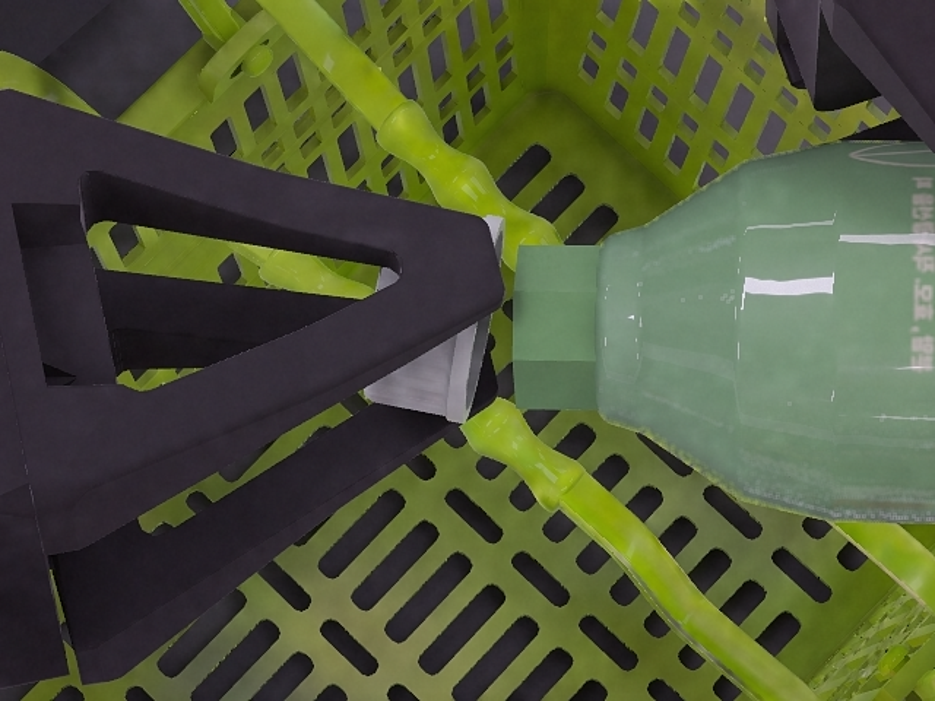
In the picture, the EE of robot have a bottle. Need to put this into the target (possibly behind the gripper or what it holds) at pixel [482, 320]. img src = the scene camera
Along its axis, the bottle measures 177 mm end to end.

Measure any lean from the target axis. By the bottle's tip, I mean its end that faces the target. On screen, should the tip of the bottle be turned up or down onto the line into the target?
up
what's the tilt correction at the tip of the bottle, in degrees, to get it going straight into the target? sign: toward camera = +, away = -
+3°
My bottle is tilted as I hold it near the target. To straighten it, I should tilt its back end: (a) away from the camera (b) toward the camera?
a
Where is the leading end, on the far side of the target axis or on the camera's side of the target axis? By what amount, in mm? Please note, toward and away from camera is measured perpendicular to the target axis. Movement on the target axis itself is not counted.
Hard to tell from this view: probably between 15.0 mm to the camera's side and 3.0 mm to the far side. I'd look again from closer, or from another side.
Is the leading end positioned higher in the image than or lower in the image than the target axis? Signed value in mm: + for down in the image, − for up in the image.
0.0
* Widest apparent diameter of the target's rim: 184 px
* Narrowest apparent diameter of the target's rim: 10 px
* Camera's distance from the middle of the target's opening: 55.1 cm
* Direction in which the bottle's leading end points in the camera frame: [-0.99, -0.01, 0.10]
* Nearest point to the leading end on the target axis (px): (519, 327)
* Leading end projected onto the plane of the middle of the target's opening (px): (482, 320)
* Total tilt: 11 degrees
